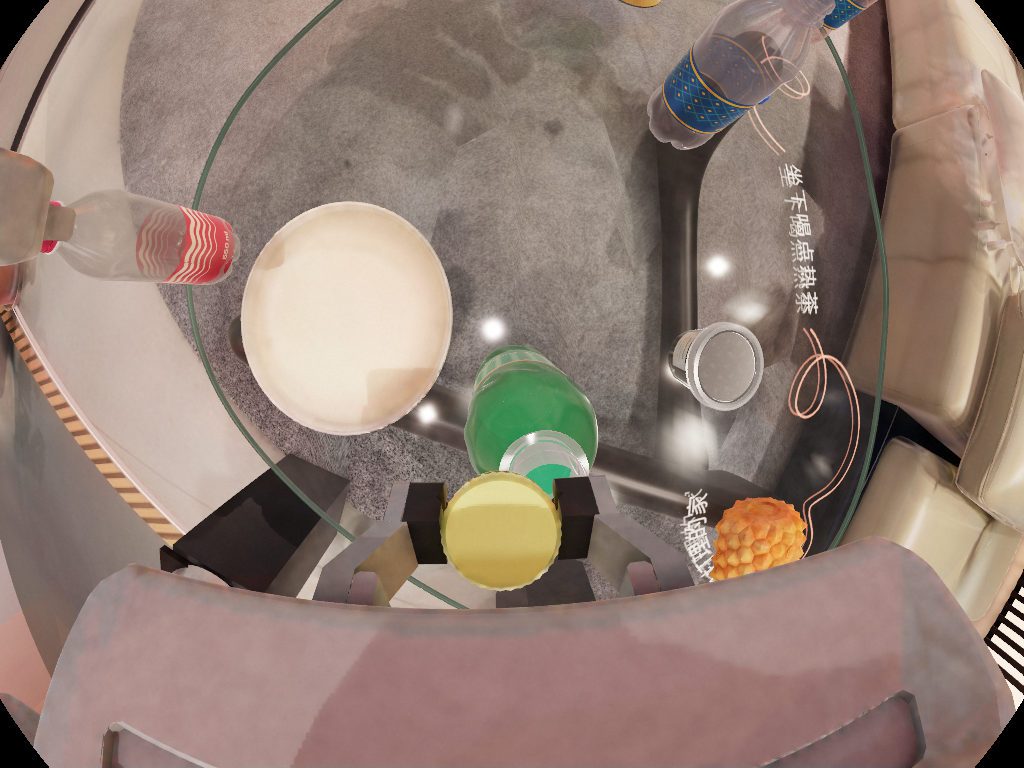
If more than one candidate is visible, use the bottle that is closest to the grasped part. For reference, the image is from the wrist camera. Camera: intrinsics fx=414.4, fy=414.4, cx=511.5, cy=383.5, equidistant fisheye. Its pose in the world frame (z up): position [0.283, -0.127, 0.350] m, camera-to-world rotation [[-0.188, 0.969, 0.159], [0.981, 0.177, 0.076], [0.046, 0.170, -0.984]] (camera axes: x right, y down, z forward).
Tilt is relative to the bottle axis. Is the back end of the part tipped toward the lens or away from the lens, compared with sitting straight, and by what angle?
Toward the lens, 20°
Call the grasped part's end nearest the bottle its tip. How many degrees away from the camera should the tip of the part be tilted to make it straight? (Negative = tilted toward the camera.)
-20°
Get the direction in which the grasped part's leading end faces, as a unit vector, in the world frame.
[0.34, 0.08, -0.94]
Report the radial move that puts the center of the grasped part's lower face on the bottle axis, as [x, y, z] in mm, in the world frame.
[-5.0, 15.6, 0.0]
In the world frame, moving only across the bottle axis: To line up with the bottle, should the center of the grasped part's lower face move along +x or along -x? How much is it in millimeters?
-x, 5.0 mm
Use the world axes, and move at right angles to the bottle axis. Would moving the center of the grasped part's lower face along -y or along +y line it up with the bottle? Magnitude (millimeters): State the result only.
+y, 15.6 mm
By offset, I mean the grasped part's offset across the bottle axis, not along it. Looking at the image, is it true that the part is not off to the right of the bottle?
Yes
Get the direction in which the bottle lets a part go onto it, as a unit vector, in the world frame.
[0.00, 0.00, -1.00]
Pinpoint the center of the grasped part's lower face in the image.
(501, 523)
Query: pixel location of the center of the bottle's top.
(550, 494)
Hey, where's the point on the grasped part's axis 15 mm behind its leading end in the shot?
(501, 532)
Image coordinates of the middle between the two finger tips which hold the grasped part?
(499, 493)
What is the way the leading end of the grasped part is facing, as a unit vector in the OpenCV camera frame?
[-0.03, 0.18, 0.98]
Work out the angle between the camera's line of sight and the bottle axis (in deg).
26°
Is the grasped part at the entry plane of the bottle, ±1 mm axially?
No
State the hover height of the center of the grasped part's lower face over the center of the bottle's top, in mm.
14.5 mm
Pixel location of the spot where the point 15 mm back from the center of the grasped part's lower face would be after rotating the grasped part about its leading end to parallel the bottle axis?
(502, 551)
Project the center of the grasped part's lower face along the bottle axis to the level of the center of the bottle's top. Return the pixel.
(500, 501)
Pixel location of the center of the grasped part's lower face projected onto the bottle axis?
(557, 515)
